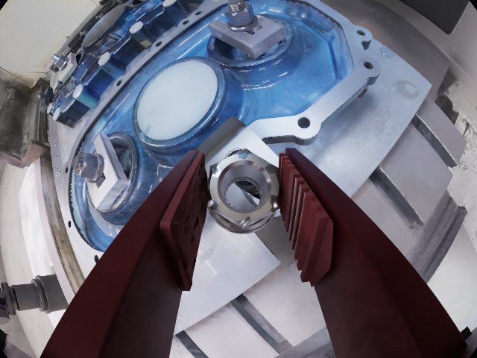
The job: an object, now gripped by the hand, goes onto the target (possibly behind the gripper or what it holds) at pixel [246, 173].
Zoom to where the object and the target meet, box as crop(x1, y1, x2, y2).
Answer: crop(180, 140, 300, 260)
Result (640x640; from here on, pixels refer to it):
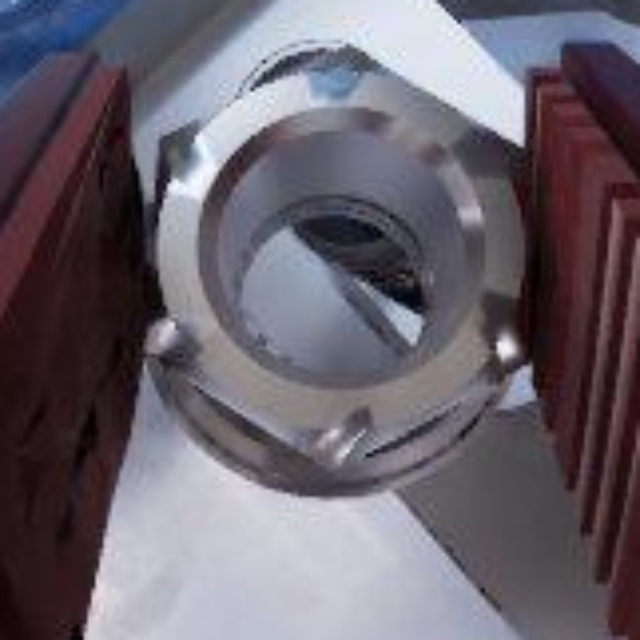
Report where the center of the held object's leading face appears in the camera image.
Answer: (332, 304)
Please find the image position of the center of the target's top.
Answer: (351, 178)
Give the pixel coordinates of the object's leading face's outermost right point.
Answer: (523, 305)
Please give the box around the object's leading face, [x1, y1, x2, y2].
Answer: [140, 120, 521, 497]
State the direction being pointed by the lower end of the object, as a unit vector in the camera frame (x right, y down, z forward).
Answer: [0.00, 0.23, 0.97]
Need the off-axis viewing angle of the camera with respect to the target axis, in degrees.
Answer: 18
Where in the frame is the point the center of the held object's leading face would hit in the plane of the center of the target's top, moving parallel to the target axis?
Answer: (347, 311)
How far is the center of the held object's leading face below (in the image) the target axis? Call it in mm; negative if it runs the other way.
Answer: +12
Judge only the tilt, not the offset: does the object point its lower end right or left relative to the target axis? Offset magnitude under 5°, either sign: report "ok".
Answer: Left
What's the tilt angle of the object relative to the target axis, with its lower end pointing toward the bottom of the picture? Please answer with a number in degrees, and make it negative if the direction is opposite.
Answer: +2
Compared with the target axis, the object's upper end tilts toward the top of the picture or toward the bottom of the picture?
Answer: Up
